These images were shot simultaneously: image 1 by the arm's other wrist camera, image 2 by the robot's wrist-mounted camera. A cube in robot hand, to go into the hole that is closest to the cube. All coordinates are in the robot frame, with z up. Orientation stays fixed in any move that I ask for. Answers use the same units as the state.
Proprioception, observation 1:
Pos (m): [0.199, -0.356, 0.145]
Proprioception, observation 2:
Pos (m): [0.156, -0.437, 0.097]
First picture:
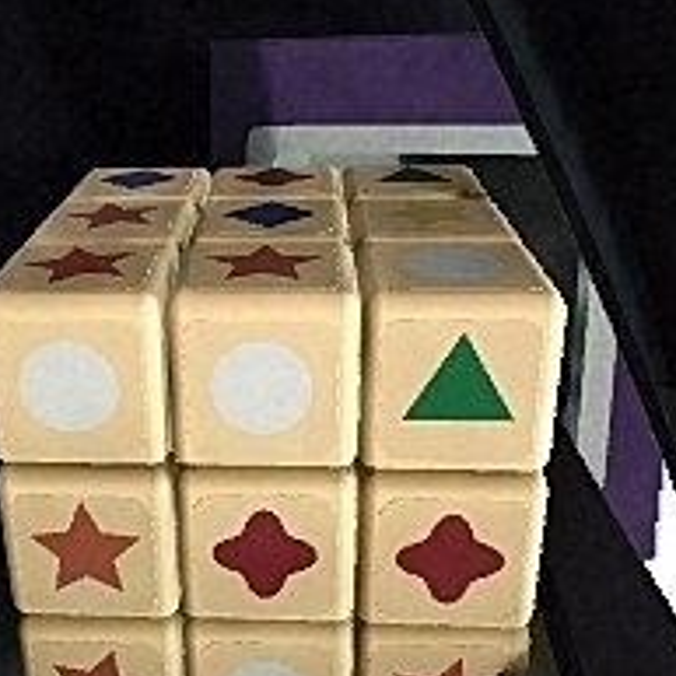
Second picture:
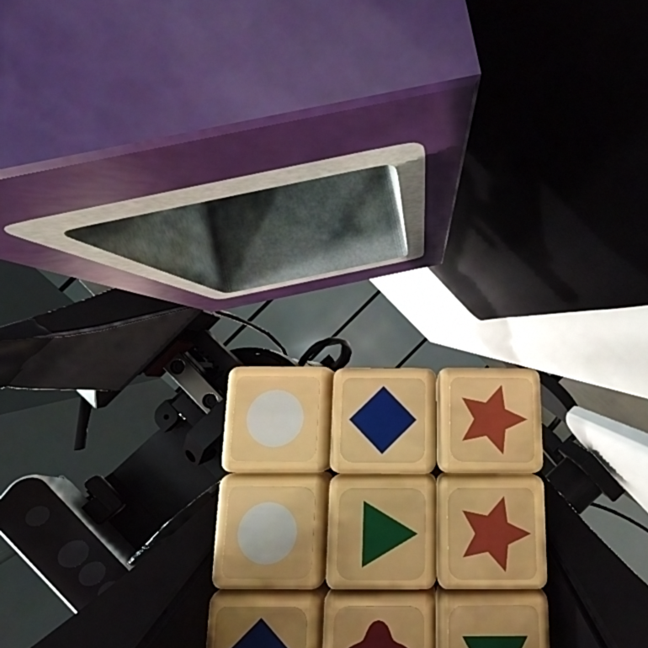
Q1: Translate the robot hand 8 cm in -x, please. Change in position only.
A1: [-0.080, 0.000, 0.000]
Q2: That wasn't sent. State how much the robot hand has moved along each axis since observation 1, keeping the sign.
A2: [-0.043, -0.081, -0.048]
